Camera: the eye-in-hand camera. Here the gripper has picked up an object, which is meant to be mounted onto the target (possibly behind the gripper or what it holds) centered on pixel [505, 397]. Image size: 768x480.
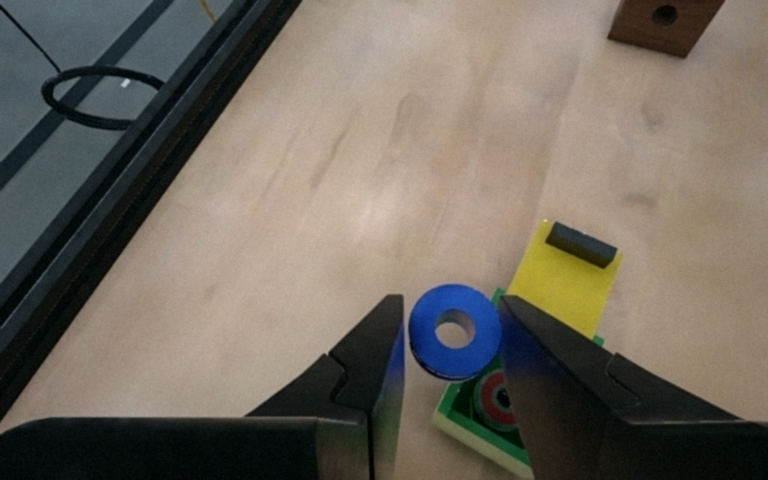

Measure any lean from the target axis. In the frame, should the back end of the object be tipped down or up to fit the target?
up
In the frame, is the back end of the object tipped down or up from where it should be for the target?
down
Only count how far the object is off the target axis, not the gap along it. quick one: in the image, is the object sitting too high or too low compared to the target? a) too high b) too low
a
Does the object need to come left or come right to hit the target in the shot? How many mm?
Right, 21.7 mm
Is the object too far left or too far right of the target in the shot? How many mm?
Left, 21.7 mm
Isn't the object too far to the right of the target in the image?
No
